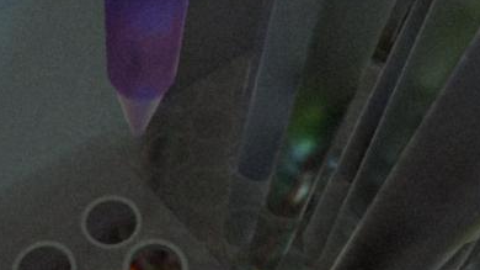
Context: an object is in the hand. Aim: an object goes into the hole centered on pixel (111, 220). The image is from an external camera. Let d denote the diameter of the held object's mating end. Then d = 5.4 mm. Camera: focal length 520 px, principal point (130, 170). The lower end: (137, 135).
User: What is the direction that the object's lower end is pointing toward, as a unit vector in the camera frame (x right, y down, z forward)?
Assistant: [-0.03, 0.54, 0.84]
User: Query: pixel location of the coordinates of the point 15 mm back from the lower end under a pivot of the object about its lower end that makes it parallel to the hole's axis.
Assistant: (135, 71)
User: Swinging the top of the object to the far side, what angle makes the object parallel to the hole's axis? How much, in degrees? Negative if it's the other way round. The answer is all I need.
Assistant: +3
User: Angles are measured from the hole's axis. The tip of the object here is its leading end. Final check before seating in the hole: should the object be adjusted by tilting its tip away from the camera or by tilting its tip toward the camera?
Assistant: It should be adjusted by tilting its tip 3° toward the camera.
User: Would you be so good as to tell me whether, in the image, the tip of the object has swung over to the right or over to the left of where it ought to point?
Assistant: It has swung 3° over to the left.
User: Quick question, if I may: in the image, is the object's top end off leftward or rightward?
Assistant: It is off 3° rightward.
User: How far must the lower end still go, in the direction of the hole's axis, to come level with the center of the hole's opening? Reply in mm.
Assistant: 30.9 mm
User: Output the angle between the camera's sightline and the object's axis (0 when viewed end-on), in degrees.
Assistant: 37
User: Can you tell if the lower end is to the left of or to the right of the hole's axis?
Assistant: right
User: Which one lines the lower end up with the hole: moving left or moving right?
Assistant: left
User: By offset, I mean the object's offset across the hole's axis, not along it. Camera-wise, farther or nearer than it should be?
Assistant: Nearer
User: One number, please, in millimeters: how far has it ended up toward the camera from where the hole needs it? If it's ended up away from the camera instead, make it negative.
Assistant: +1.3 mm
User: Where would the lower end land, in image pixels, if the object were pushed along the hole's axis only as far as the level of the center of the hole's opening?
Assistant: (139, 224)
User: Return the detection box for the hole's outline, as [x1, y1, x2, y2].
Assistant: [85, 199, 136, 243]
